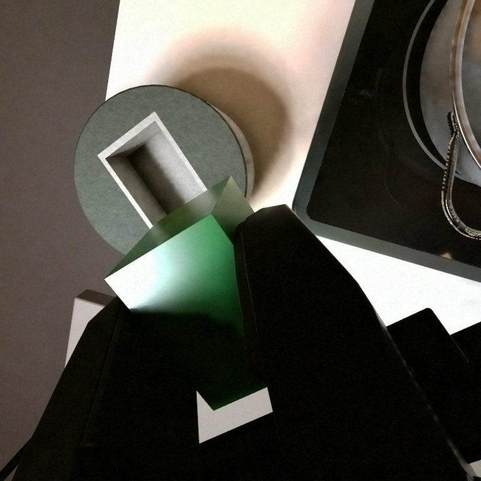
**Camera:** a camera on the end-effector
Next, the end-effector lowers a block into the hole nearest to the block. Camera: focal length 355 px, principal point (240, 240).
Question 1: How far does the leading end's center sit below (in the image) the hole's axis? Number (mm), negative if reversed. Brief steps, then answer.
Leading end at (229, 253), hole at (158, 180)
Gap along the axis ≈ 46.2 mm
Pushed straight in, it lands at (244, 221)
Its miss has a component of 39.6 px down in the image
Scale that way ≈ 2.36 px/mm
Offset = 39.6 / 2.36 = 16.8 mm
Final answer: 16.8
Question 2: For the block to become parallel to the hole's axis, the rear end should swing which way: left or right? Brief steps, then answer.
Leading end at (229, 253)
30 mm back along its center line: (216, 306)
If it were straight, that would be at (211, 292)
The difference has a component of 4.6 px right
At about 4.56 px/mm, that's 4.6 / 4.56 = 1.0 mm
Its rear end leans asin(1.0 / 30) = 2° that way, so its leading end points left
Final answer: left
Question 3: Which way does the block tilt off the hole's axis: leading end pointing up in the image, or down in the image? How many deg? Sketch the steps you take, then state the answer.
Leading end at (229, 253)
30 mm back along its center line: (216, 306)
If it were straight, that would be at (211, 292)
The difference has a component of 14.2 px down in the image
At about 4.27 px/mm, that's 14.2 / 4.27 = 3.3 mm
Its rear end leans asin(3.3 / 30) = 6° that way, so its leading end points up in the image
Final answer: 6° up
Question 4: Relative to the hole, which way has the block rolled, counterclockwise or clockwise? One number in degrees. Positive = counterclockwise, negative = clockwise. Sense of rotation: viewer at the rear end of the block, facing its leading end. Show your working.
Across its leading end, its midline runs from (192, 199) to (263, 302)
Matched to the hole, that would run from (191, 200) to (265, 301)
So it's rolled about 2° clockwise
Final answer: -2
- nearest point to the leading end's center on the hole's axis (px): (107, 195)
